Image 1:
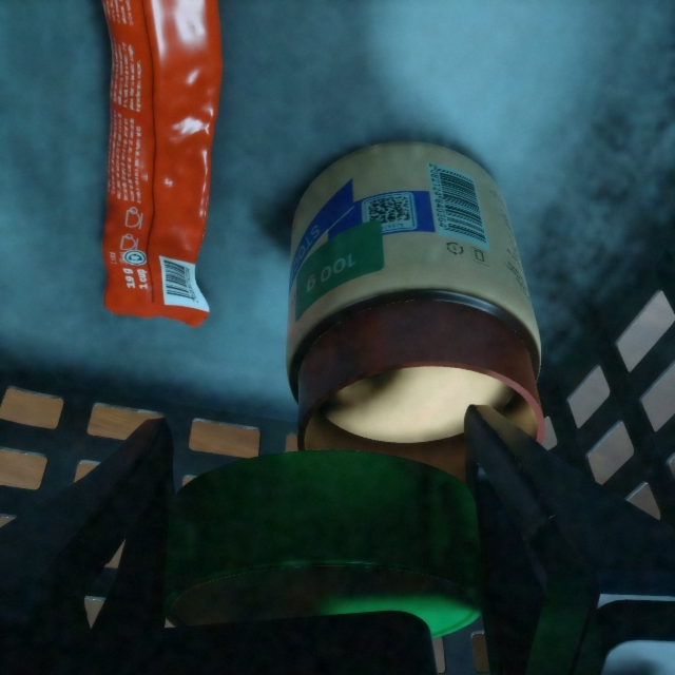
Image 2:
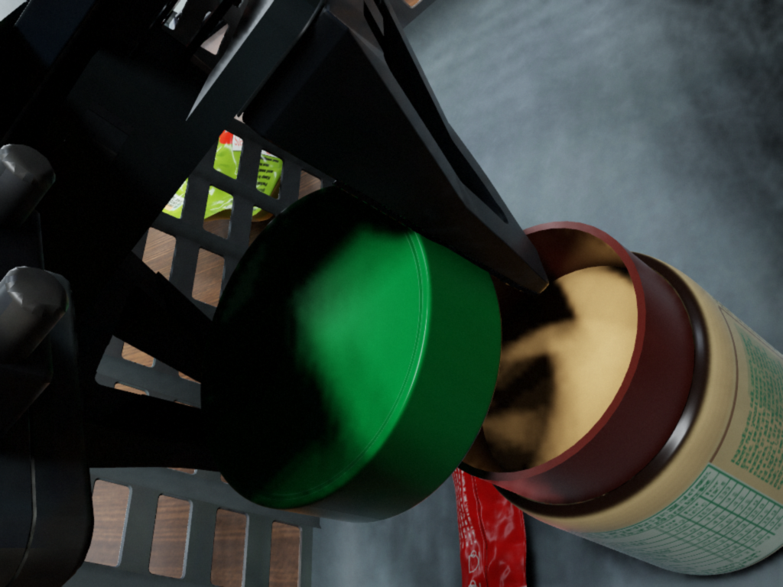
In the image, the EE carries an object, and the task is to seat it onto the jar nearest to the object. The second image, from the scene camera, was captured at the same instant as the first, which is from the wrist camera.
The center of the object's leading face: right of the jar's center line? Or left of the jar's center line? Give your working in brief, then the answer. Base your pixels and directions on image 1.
Leading end at (323, 516), jar at (420, 442)
Gap along the axis ≈ 21.5 mm
Pushed straight on, it lands at (323, 436)
Its miss has a component of 95.9 px left
Scale that way ≈ 4.2 px/mm
Offset = 95.9 / 4.2 = 22.8 mm
So: Left

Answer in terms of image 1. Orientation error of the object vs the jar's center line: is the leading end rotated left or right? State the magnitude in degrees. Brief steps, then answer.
Leading end at (323, 516)
20 mm back along its center line: (324, 610)
If it were straight, that would be at (322, 604)
The difference has a component of 0.3 px right
At about 4.94 px/mm, that's 0.3 / 4.94 = 0.1 mm
Its rear end leans asin(0.1 / 20) = 0° that way
So: 0°

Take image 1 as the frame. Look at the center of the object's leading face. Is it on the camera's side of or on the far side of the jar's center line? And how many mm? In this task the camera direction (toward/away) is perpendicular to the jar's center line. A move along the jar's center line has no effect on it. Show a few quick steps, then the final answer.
Image 1: leading end at (323, 516), jar at (420, 442)
Image 2: leading end at (373, 362), jar at (520, 344)
Let g be the gap along the axis, d the offset away from image 1's camera, and s the offset to the right in image 1
s ≈ -22.8 mm
In image 1 it looks 14.1 mm out along the axis: 0.81 g + 0.58 d + 0.04 s = 14.1
In image 2 it looks 24.5 mm out along the axis: 0.71 g - 0.65 d - 0.28 s = 24.5
Solving: g = 21.6 mm, d = -4.3 mm
So: 4.3 mm to the camera's side

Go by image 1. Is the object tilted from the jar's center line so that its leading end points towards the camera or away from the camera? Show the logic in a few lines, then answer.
Leading end at (323, 516)
20 mm back along its center line: (324, 610)
If it were straight, that would be at (322, 604)
The difference has a component of 6.7 px away from the camera
At about 2.18 px/mm, that's 6.7 / 2.18 = 3.1 mm
Its rear end leans asin(3.1 / 20) = 9° that way, so its leading end points towards the camera
So: Towards
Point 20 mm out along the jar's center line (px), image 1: (427, 516)
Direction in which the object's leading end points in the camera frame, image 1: [-0.02, -0.82, 0.57]
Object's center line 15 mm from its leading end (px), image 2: (322, 345)
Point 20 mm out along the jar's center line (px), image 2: (458, 307)
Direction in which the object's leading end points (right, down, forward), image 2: [0.67, 0.30, 0.68]
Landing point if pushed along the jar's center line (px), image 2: (442, 395)

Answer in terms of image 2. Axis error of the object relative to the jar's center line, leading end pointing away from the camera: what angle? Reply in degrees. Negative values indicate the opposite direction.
8

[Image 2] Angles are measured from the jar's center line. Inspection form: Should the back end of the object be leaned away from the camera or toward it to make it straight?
The back end should be leaned 8° away from the camera.
